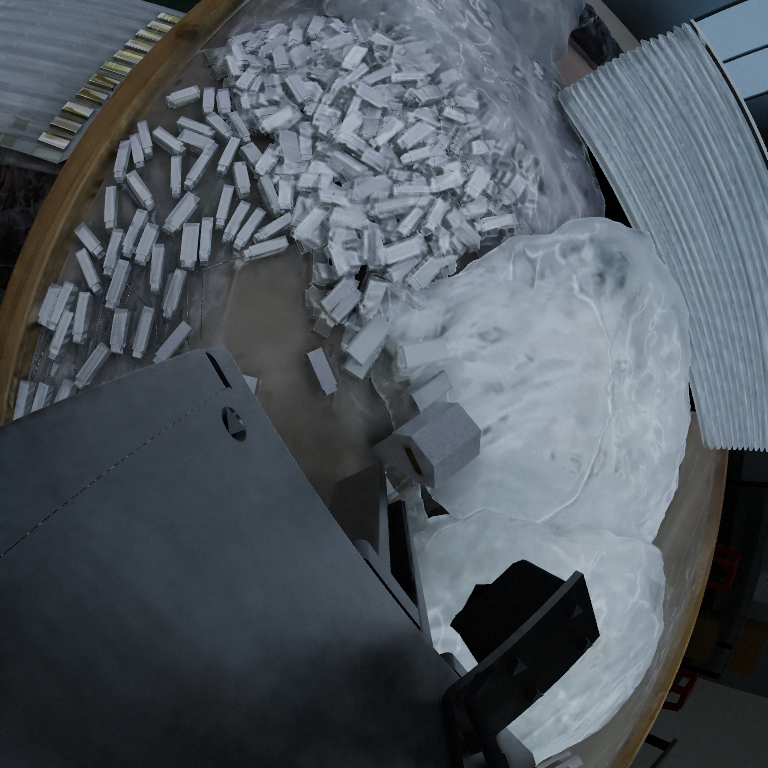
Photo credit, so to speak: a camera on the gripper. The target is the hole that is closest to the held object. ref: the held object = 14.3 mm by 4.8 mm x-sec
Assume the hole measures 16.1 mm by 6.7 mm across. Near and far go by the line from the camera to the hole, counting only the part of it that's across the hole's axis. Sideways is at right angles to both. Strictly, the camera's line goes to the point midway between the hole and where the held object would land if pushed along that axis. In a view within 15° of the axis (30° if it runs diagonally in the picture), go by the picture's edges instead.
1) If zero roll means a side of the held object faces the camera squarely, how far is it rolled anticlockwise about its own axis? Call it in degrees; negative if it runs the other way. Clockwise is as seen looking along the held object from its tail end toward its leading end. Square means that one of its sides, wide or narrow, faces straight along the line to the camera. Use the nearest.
-26
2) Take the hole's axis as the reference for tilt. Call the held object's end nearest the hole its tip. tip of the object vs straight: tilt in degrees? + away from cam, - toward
-4°
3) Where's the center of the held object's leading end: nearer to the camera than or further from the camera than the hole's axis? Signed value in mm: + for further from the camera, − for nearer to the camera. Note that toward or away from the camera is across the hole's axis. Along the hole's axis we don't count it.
-7.6
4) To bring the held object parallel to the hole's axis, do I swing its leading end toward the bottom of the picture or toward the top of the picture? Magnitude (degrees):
down, 2°
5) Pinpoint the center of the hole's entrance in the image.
[413, 461]
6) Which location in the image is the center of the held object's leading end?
[390, 481]
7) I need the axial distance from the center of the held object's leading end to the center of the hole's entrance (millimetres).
18.8 mm
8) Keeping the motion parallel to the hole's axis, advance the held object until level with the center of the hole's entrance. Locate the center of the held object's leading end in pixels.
[420, 460]
